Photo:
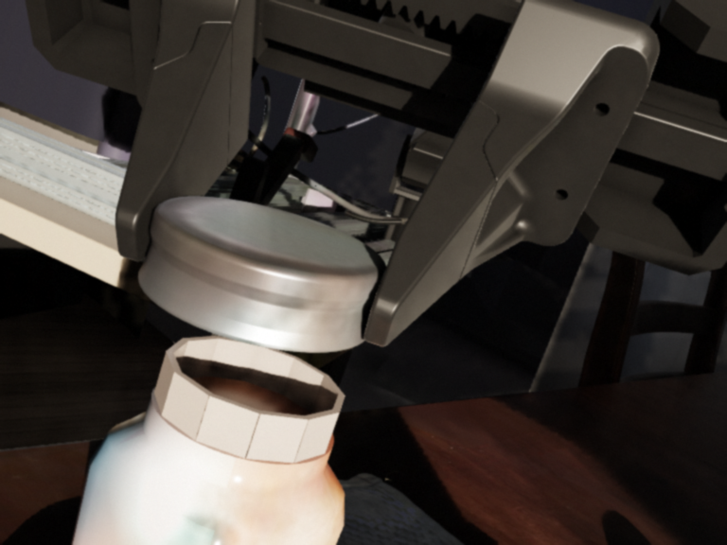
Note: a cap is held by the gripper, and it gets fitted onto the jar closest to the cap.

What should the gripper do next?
Tilt the cap's tail end 2.4° right and 3.5° away from the camera, pivoting on its leading end. Shift the cap 4.3 mm right and 8.7 mm away from the camera. Then push it straight on.
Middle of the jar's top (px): (258, 373)
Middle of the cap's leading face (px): (257, 300)
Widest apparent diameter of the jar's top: 183 px
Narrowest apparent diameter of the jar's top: 66 px
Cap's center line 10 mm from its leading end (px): (271, 248)
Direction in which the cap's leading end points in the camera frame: [-0.28, 0.92, 0.26]
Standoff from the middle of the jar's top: 16.7 mm
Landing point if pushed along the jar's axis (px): (231, 383)
